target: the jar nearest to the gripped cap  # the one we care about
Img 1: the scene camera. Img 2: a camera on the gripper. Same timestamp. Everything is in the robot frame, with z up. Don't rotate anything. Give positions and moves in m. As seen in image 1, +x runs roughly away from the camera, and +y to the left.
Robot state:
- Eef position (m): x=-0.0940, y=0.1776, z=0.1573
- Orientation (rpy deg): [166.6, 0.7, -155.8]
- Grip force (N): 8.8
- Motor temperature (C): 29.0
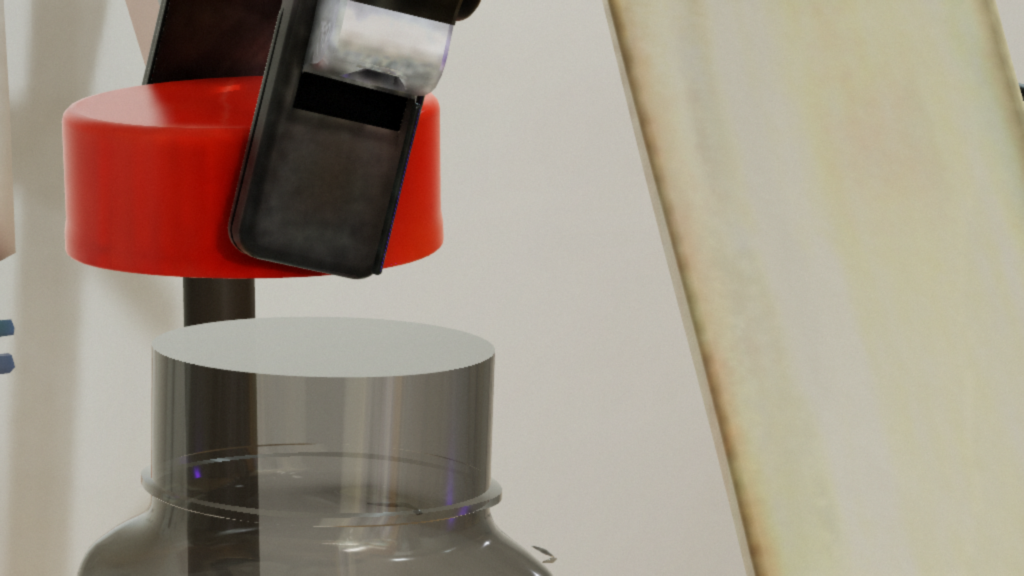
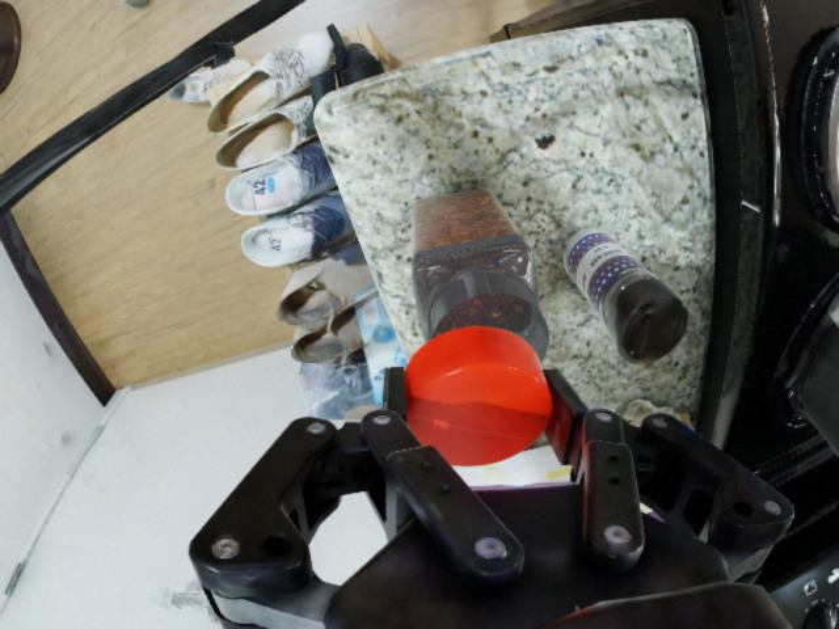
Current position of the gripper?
x=-0.0940, y=0.1776, z=0.1573
